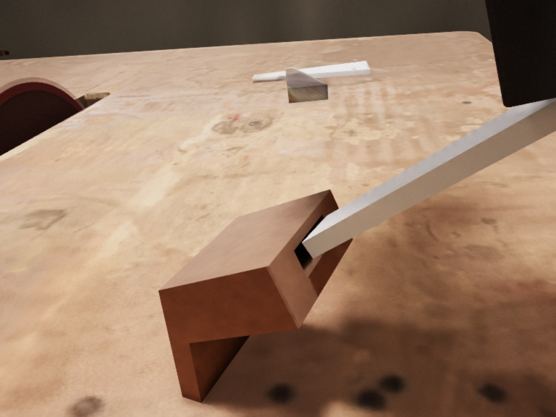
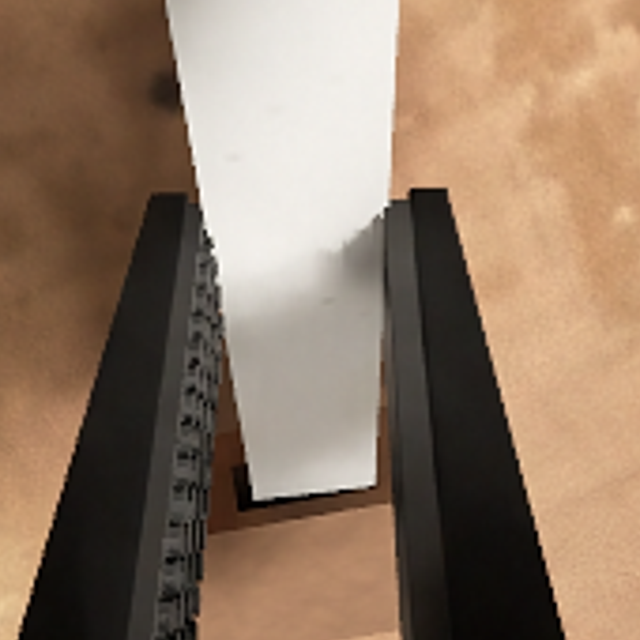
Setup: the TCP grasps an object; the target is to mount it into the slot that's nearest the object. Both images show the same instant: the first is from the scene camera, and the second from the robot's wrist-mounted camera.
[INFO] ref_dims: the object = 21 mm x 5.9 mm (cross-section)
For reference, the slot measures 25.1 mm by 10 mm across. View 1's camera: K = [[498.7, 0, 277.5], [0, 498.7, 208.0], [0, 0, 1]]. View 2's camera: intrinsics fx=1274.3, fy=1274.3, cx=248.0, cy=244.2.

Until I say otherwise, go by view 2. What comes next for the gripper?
Swing the object's tail end 13° away from the camera, pivoting on its leading end. Roll it 4° counterclockwise, as seen from its tail end. Shift the object 0.001 m left and 0.003 m away from the camera. Then slide it straight in.
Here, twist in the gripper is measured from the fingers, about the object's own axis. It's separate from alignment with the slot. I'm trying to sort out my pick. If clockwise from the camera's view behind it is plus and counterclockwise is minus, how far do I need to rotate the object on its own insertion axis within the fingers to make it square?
7°
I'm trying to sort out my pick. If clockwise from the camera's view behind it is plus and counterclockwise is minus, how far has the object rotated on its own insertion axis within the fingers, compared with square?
-7°
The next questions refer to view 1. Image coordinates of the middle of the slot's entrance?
[315, 244]
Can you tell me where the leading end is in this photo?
[320, 236]
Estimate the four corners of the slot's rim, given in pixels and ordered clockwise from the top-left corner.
[322, 214], [333, 239], [307, 278], [293, 250]
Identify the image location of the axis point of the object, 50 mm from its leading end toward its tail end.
[461, 157]
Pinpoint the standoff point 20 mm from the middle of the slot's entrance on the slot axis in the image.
[370, 231]
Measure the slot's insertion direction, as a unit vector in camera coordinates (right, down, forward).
[-0.81, 0.24, 0.54]
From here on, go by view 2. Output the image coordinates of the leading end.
[312, 476]
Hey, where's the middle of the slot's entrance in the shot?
[303, 476]
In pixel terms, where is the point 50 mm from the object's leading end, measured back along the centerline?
[303, 346]
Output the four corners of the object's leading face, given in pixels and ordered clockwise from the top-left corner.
[250, 468], [369, 454], [374, 485], [254, 500]
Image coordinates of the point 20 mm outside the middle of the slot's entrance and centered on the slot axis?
[296, 407]
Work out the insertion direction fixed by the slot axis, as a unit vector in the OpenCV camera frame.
[0.09, 0.71, 0.70]
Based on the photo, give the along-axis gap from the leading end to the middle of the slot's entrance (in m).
0.004 m
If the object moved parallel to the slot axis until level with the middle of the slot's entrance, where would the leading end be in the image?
[313, 489]
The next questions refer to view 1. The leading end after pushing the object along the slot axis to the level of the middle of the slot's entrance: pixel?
[310, 238]
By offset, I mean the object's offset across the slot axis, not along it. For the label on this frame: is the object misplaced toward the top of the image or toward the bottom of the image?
Top
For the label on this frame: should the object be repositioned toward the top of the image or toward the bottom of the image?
Bottom
